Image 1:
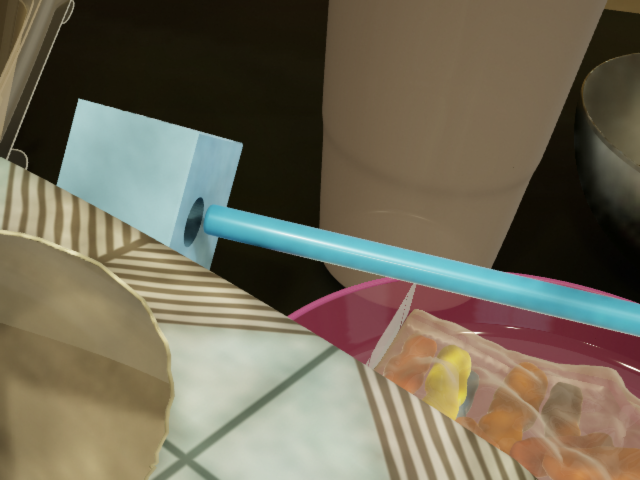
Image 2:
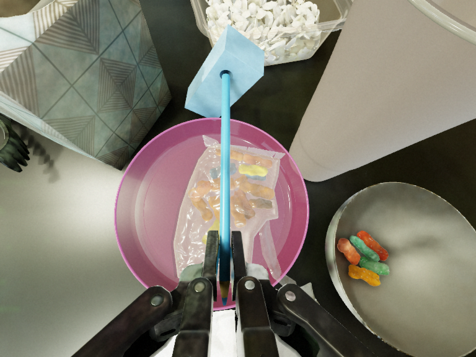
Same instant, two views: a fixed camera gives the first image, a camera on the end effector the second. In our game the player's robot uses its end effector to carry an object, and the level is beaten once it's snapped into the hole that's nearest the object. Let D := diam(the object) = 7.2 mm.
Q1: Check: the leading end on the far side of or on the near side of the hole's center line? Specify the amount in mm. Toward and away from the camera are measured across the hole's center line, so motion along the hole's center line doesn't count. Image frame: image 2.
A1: 2.1 mm to the near side
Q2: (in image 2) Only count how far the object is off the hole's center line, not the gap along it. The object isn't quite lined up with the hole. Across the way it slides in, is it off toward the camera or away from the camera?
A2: toward
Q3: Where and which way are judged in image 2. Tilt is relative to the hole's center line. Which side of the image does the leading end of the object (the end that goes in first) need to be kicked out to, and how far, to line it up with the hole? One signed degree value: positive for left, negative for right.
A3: -5.1°
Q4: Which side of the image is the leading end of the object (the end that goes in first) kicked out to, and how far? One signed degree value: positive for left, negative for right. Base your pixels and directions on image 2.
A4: 5.1°
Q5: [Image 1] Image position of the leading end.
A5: [206, 218]
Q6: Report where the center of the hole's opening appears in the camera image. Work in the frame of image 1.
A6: [193, 222]
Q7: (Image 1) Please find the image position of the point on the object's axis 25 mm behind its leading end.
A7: [310, 242]
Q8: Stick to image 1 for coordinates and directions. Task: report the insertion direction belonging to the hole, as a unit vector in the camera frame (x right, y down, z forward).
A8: [-0.95, -0.27, 0.15]
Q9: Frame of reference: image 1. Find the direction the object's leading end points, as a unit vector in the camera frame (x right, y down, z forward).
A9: [-0.97, -0.23, 0.08]
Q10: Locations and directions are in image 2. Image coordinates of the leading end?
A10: [226, 76]
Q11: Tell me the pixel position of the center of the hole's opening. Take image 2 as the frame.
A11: [226, 75]
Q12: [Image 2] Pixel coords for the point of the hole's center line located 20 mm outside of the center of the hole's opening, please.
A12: [224, 93]
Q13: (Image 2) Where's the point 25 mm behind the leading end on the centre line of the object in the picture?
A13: [225, 99]
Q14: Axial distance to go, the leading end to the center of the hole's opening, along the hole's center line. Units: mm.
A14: 2.9 mm
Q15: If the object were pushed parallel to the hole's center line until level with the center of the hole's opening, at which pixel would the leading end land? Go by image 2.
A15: [226, 73]
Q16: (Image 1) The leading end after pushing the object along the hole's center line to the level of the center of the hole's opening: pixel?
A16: [194, 214]
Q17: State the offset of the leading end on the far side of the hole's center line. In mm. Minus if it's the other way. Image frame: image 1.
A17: -1.3
